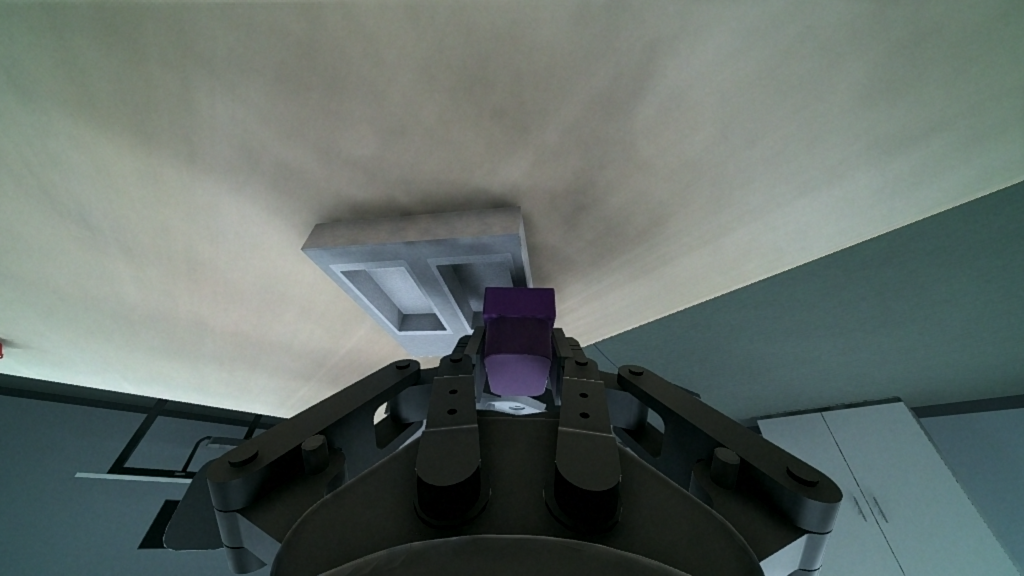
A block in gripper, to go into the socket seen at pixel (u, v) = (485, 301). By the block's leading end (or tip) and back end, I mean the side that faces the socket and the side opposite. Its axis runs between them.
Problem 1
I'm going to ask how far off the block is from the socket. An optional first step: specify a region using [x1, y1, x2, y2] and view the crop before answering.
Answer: [380, 180, 660, 460]
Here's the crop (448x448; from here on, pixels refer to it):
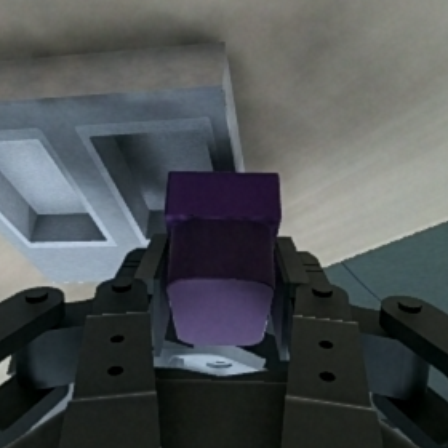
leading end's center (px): [221, 224]
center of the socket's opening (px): [168, 194]
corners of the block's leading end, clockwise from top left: [167, 169], [279, 171], [261, 263], [180, 261]
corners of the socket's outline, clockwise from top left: [87, 136], [203, 129], [229, 237], [145, 239]
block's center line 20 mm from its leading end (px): [220, 280]
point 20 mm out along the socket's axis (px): [162, 247]
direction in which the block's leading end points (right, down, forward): [0.03, -0.82, 0.57]
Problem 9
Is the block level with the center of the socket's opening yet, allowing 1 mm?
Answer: no
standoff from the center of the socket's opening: 8.1 mm
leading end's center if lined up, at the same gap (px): [166, 215]
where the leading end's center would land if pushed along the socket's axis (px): [222, 203]
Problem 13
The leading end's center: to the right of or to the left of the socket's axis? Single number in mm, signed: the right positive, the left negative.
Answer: 18.6
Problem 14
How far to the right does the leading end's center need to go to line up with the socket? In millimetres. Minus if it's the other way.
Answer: -18.6
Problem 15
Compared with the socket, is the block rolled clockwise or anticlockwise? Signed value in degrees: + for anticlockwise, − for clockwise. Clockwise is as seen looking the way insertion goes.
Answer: -8
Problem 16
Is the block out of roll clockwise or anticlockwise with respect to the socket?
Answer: clockwise
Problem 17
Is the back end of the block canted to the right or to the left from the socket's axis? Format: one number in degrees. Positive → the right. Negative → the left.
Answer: 1
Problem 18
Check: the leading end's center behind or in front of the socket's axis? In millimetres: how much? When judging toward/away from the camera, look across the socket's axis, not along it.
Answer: 3.4 mm behind
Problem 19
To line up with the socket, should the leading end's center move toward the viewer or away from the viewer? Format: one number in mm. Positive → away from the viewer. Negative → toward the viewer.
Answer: -3.4
